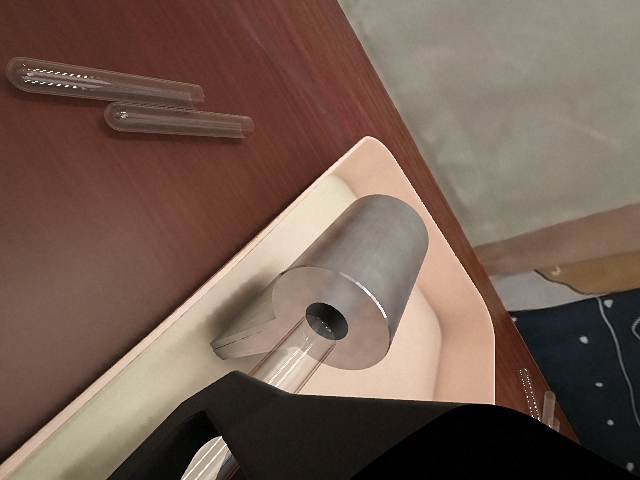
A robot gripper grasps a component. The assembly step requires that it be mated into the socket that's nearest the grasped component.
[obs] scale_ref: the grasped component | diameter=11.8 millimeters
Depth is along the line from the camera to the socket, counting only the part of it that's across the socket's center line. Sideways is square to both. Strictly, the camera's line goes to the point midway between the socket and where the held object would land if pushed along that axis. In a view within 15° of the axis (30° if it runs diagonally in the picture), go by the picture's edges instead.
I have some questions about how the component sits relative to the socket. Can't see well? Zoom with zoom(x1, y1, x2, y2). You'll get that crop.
zoom(250, 260, 380, 390)
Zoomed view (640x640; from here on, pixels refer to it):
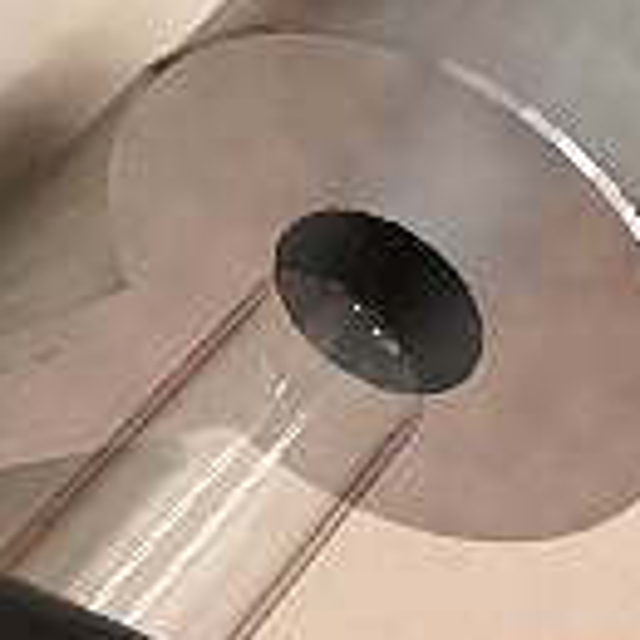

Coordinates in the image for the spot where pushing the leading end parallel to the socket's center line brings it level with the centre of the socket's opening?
(357, 323)

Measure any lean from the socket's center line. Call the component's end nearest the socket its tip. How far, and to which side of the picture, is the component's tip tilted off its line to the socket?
7° to the right

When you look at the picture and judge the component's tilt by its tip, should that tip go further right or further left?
The tip should go further left.

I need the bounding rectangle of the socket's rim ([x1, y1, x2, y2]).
[273, 209, 483, 394]

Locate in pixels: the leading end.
(335, 356)

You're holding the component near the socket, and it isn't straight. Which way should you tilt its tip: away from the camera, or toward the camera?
away

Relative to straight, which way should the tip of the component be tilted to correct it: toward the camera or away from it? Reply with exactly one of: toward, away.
away

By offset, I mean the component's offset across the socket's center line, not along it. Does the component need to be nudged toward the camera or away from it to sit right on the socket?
Toward it

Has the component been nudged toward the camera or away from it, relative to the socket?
Away from it

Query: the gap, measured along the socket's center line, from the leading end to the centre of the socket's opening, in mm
2.8 mm

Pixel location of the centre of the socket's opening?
(375, 304)

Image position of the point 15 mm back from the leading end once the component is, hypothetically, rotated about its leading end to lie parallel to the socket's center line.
(199, 563)

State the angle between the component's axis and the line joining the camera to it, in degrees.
57°

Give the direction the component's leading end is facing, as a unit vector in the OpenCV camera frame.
[0.56, -0.45, 0.70]

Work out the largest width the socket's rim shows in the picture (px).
235 px

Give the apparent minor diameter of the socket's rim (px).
153 px

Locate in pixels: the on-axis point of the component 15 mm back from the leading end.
(165, 551)

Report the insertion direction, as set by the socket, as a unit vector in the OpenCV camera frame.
[0.44, -0.46, 0.77]
